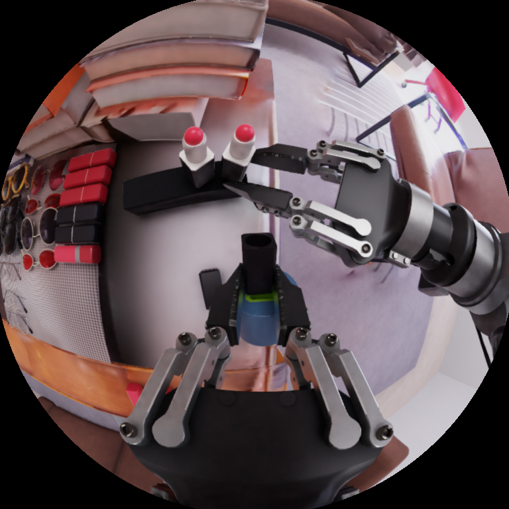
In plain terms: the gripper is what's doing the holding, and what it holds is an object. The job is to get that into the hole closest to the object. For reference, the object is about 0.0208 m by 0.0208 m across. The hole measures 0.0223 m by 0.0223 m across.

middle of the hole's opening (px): (263,288)
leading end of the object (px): (258,286)
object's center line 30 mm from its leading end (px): (258,252)
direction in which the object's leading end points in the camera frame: [0.01, 0.84, 0.54]
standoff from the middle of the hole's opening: 1.5 mm
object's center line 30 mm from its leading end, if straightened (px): (257,252)
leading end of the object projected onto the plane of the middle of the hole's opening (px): (258,287)
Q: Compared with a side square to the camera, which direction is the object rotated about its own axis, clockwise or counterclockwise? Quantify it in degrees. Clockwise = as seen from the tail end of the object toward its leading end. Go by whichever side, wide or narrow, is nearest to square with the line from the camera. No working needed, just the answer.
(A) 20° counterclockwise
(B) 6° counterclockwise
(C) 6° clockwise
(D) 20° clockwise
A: B
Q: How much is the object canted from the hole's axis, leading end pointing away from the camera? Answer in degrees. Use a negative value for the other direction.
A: -1
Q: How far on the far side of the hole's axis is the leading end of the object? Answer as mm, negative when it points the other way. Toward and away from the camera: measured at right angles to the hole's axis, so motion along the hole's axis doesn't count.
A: 0.3
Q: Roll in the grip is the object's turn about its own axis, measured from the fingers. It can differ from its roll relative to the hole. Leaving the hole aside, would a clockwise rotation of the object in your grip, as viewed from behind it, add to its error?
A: No
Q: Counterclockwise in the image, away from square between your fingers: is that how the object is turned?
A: Yes
